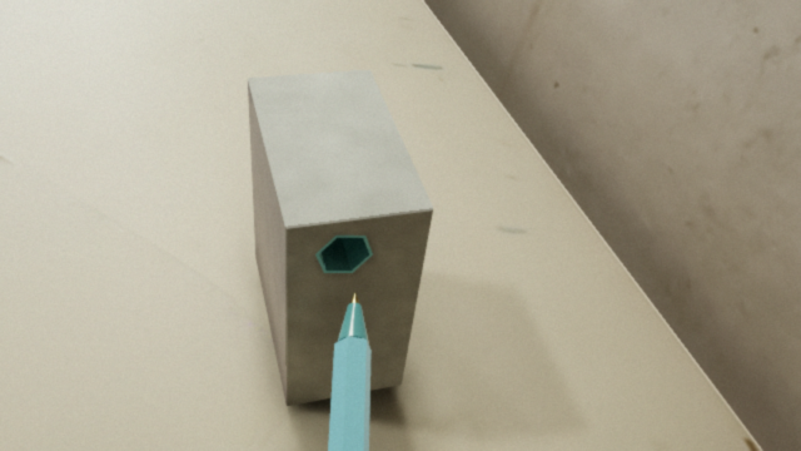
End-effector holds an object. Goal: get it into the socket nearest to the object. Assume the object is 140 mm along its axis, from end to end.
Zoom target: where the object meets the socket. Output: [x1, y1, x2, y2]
[240, 190, 480, 430]
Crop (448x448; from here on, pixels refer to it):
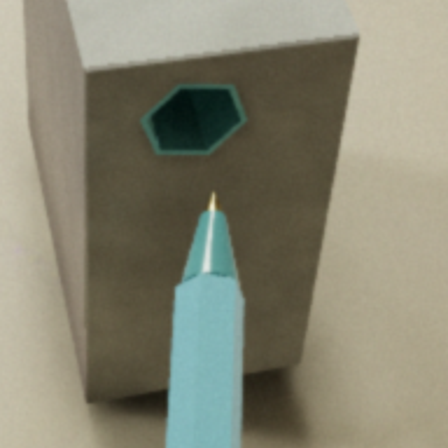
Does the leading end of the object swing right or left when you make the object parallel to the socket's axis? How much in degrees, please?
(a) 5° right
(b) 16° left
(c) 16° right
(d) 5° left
b
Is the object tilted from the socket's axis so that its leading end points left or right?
Right
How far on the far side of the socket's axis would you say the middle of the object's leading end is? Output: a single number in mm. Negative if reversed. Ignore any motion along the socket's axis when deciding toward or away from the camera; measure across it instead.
-5
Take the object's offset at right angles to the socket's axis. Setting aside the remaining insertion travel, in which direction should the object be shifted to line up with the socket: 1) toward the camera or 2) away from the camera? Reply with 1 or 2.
2
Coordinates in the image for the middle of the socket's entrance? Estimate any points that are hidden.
[194, 120]
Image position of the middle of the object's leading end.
[213, 193]
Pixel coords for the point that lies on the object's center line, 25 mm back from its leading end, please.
[206, 379]
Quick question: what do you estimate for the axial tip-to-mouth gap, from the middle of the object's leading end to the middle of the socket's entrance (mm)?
17 mm
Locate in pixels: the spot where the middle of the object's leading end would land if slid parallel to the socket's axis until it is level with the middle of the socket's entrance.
[183, 96]
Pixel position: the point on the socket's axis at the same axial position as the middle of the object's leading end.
[225, 216]
